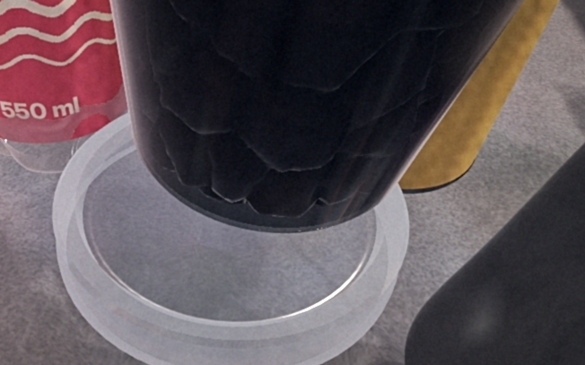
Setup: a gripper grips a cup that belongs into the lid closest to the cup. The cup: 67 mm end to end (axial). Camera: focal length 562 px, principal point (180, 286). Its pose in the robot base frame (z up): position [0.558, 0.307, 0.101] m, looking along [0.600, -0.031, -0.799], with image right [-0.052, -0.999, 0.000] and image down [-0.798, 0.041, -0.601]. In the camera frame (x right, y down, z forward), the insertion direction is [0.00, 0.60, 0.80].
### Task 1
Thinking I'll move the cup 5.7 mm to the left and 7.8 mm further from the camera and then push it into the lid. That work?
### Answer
No. That move goes the wrong way. Tilt the cup's tail end 3° to the left and 2° further from the camera, pivoting on its bottom. Move the cup 5.7 mm to the left and 7.8 mm nearer to the camera. Then guide it straight in.
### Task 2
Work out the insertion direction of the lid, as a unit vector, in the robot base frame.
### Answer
[0.00, 0.00, -1.00]
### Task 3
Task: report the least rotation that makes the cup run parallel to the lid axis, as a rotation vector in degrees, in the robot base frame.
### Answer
[-2, 3, 0]
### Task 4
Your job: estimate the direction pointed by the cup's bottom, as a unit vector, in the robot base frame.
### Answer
[0.05, 0.04, -1.00]
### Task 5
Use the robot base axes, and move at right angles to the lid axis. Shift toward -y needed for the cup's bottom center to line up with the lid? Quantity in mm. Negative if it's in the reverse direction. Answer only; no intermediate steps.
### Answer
-7.2
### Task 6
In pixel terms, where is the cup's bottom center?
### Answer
(266, 133)
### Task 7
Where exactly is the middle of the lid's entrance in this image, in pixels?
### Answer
(229, 193)
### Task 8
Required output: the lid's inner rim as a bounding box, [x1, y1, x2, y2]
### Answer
[76, 101, 385, 322]
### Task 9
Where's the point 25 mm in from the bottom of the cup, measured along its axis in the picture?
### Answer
(295, 5)
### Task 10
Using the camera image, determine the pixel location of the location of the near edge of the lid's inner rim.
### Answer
(210, 320)
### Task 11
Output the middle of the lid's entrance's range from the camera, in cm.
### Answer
11.2 cm
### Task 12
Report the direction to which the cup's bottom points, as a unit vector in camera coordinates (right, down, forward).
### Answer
[-0.04, 0.56, 0.83]
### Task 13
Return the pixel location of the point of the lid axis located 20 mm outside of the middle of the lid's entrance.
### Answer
(237, 106)
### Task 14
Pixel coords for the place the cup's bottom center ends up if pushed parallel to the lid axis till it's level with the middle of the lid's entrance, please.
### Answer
(261, 170)
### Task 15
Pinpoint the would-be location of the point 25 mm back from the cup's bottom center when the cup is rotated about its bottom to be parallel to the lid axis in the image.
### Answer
(286, 0)
